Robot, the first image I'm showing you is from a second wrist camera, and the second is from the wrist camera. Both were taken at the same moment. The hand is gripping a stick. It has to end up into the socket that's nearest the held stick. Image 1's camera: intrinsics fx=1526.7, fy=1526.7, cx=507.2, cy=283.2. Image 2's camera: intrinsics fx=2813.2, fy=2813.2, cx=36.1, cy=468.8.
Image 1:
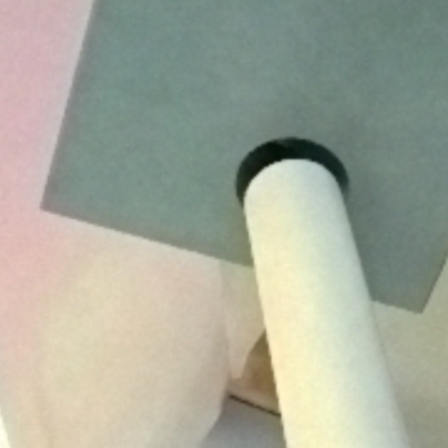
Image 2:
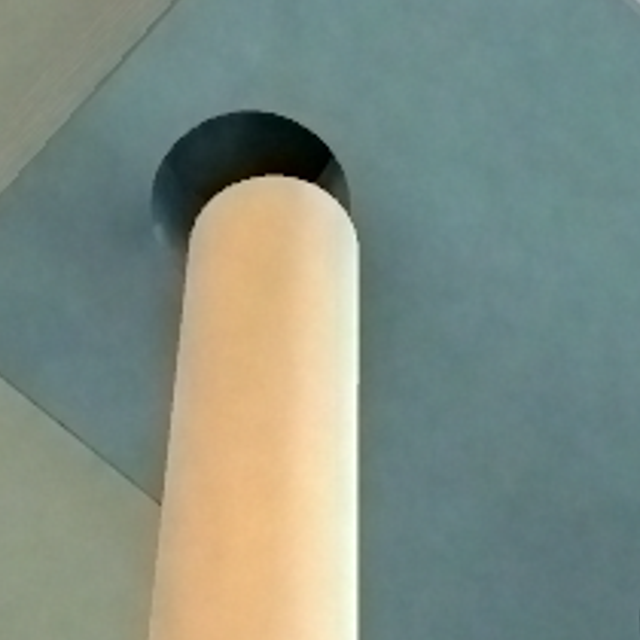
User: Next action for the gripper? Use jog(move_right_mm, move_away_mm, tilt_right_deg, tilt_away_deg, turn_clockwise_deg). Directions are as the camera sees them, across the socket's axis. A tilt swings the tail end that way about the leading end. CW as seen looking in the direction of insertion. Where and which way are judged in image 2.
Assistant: jog(-2.0, -1.5, 2, -10, 0)
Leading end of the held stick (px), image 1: (292, 200)
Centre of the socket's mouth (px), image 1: (292, 186)
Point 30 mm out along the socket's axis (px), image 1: (281, 301)
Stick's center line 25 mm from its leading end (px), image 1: (314, 290)
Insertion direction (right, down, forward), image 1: [-0.06, -0.60, 0.80]
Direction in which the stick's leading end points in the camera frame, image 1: [-0.24, -0.56, 0.80]
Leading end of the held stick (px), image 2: (273, 247)
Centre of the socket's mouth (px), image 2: (250, 206)
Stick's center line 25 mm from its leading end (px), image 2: (268, 398)
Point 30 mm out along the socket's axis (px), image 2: (253, 323)
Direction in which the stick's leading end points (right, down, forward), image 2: [0.09, -0.56, 0.82]
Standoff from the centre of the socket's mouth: 7.4 mm
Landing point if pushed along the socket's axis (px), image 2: (272, 221)
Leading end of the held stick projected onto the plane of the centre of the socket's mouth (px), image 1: (295, 174)
